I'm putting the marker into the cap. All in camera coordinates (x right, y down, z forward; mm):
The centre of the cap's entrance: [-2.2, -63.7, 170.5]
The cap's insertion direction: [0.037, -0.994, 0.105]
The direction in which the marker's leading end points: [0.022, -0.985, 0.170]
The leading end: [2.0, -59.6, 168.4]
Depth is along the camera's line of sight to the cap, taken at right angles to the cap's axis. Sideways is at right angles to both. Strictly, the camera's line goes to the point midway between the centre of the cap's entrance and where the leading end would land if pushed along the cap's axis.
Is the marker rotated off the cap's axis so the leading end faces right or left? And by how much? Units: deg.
0.8 degrees left

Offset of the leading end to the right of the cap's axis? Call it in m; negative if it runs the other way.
0.004

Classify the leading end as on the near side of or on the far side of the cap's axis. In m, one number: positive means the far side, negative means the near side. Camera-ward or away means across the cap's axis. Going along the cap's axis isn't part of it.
-0.002

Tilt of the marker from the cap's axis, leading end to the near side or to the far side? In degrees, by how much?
3.8 degrees to the far side
